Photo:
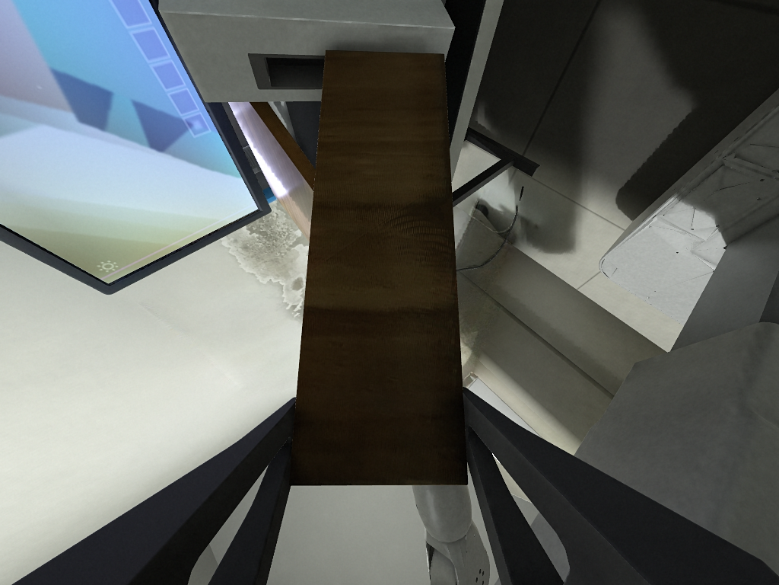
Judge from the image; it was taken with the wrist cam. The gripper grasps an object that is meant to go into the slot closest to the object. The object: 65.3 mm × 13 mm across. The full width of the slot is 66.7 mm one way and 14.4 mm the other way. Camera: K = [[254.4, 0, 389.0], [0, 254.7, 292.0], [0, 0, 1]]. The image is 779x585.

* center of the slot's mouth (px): (327, 73)
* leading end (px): (385, 64)
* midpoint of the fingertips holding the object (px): (379, 403)
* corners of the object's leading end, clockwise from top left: (325, 49), (444, 53), (439, 78), (330, 74)
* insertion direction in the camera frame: [-0.24, -0.92, 0.30]
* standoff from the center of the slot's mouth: 10 mm
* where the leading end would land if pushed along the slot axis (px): (381, 52)

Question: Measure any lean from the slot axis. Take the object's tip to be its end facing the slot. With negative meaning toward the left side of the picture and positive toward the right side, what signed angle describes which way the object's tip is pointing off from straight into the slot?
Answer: +15.1°

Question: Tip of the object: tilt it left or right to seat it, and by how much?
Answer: Left by 15.1°

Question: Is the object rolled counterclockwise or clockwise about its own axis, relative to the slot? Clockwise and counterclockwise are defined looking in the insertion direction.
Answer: counterclockwise

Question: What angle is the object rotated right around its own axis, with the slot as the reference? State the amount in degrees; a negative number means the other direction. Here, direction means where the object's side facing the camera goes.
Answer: -8.3

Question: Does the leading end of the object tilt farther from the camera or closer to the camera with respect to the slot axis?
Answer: closer

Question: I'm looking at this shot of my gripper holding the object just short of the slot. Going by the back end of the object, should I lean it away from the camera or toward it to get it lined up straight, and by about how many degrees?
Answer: Toward the camera, 1.7°
